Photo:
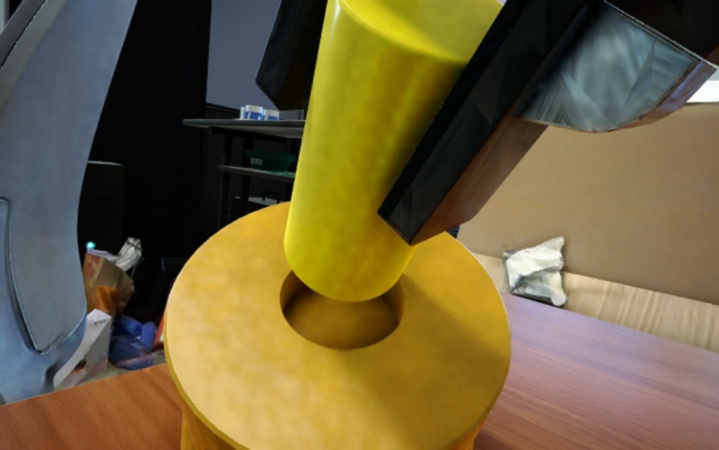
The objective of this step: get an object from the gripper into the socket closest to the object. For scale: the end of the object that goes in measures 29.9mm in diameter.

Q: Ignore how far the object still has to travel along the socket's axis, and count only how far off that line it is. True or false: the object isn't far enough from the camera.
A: False

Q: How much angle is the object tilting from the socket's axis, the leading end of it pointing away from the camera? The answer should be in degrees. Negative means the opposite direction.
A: 10

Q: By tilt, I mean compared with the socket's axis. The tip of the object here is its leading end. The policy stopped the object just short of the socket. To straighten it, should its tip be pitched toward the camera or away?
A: Its tip should be pitched toward the camera.

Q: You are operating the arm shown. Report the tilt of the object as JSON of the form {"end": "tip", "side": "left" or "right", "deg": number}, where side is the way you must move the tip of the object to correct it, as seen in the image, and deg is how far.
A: {"end": "tip", "side": "right", "deg": 10}

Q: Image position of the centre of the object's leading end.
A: (345, 248)

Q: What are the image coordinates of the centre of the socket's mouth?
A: (343, 295)

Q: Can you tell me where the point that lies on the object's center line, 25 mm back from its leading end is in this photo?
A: (373, 176)

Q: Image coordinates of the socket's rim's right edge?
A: (405, 301)

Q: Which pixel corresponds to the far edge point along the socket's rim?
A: (347, 252)

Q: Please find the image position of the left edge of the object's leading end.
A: (284, 235)

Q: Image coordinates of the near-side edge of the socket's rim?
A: (337, 349)

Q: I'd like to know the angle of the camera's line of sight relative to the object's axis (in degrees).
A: 38

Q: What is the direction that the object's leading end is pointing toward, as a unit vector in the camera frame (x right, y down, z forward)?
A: [-0.25, 0.62, 0.75]

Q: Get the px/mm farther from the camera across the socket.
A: 3.1

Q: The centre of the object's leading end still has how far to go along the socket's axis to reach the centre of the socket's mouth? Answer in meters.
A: 0.010 m

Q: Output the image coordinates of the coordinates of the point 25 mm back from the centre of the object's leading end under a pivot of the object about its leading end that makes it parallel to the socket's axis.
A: (354, 160)

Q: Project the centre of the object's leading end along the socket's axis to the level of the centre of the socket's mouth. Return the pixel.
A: (342, 276)
